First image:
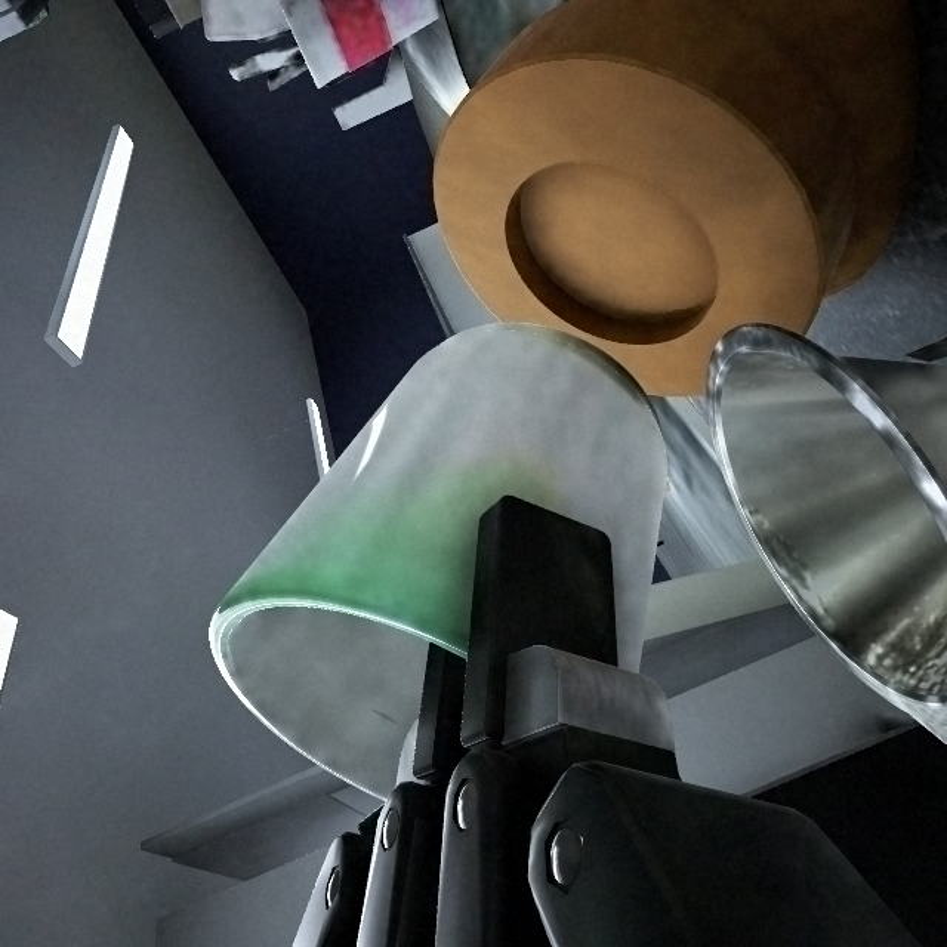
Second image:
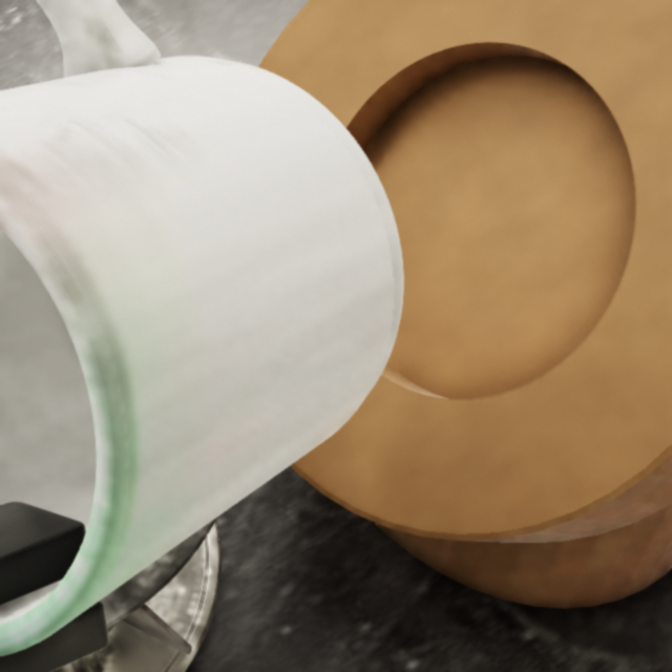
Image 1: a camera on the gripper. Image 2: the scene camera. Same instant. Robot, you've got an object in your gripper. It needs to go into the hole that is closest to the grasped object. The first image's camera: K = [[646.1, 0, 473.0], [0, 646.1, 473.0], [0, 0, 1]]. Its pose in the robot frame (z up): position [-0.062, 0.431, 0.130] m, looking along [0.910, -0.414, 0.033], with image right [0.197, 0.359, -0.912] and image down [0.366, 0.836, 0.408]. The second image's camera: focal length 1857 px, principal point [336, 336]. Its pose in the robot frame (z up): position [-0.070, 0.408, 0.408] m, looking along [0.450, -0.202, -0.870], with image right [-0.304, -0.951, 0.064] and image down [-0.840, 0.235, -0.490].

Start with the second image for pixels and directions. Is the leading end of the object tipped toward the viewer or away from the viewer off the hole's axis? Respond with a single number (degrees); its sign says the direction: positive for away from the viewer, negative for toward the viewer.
7
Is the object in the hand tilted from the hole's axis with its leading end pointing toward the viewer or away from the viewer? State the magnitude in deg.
7 deg away
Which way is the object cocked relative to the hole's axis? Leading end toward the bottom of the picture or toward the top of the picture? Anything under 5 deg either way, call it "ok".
Up
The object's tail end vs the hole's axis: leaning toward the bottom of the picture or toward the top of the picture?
Down
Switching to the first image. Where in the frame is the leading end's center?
[530, 436]
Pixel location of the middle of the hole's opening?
[604, 264]
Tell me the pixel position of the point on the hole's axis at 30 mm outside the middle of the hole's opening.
[567, 324]
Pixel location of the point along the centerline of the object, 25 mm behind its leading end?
[503, 496]
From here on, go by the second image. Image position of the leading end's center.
[233, 255]
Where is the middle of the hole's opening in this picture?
[467, 219]
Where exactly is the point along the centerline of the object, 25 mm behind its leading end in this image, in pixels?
[155, 290]
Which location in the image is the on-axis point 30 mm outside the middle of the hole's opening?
[401, 195]
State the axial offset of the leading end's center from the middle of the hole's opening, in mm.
83
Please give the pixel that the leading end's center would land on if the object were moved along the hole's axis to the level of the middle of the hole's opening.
[443, 310]
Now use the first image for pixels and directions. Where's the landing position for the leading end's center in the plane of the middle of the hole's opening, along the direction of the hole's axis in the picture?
[646, 240]
